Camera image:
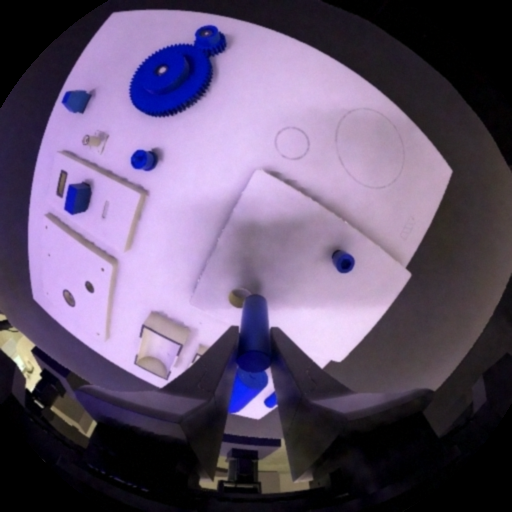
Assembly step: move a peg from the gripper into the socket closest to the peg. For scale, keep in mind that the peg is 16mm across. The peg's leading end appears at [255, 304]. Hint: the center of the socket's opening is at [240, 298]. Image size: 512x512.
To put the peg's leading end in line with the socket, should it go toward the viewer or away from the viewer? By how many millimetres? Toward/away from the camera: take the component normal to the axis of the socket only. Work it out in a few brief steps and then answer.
Leading end at [255, 304], socket at [240, 298]
Gap along the axis ≈ 10.5 mm
Pushed straight in, it lands at [255, 296]
Its miss has a component of 3.3 px toward the viewer
Scale that way ≈ 1.22 px/mm
Offset = 3.3 / 1.22 = 2.7 mm
Answer: Away, 2.7 mm
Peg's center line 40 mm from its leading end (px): [254, 348]
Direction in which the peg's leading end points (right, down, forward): [0.01, -0.33, 0.94]
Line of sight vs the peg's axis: 33°
